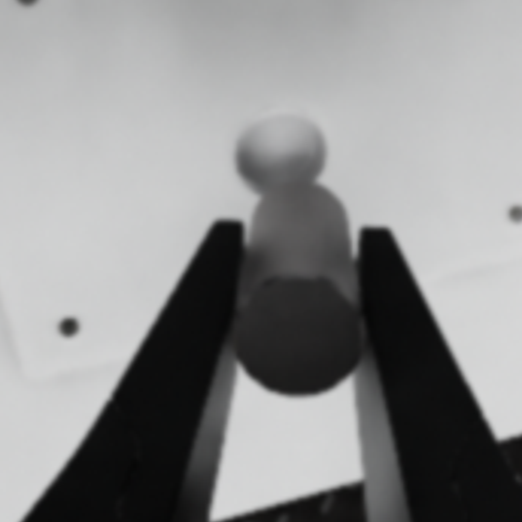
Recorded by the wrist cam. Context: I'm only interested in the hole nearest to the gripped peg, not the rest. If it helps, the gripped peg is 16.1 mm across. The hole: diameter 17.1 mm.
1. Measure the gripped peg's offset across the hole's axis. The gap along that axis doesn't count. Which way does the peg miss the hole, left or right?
left
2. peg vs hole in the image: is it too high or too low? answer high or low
low
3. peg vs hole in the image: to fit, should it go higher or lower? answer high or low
high
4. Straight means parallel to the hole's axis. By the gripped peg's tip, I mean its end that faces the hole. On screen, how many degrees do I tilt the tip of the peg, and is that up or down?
5°, up
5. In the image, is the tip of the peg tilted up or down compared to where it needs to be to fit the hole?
down
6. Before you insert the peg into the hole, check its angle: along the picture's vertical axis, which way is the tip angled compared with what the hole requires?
Down
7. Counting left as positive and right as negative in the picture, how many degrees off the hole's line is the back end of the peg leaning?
14°
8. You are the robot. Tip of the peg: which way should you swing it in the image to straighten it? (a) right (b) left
b
